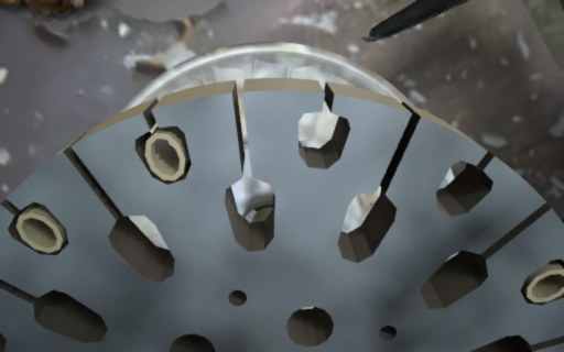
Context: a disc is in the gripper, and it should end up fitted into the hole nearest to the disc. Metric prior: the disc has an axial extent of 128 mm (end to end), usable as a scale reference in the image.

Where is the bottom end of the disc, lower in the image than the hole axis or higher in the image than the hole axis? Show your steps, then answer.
Leading end at [270, 224], hole at [270, 237]
Gap along the axis ≈ 2.6 mm
Pushed straight in, it lands at [270, 223]
Its miss has a component of 14.4 px up in the image
Scale that way ≈ 2.81 px/mm
Offset = 14.4 / 2.81 = 5.1 mm
So: higher
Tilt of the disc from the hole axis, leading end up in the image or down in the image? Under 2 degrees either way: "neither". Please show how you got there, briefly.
Leading end at [270, 224]
50 mm back along its center line: [272, 305]
If it were straight, that would be at [271, 271]
The difference has a component of 34.8 px down in the image
At about 3.78 px/mm, that's 34.8 / 3.78 = 9.2 mm
Its back end leans asin(9.2 / 50) = 11° that way, so its leading end points up in the image
So: up
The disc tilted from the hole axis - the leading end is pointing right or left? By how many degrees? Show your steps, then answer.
Leading end at [270, 224]
50 mm back along its center line: [272, 305]
If it were straight, that would be at [271, 271]
The difference has a component of 1.4 px right
At about 3.94 px/mm, that's 1.4 / 3.94 = 0.4 mm
Its back end leans asin(0.4 / 50) = 0° that way
So: 0 degrees
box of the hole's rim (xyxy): [234, 201, 306, 272]
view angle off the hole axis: 15 degrees
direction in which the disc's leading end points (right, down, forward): [-0.03, -0.33, 0.94]
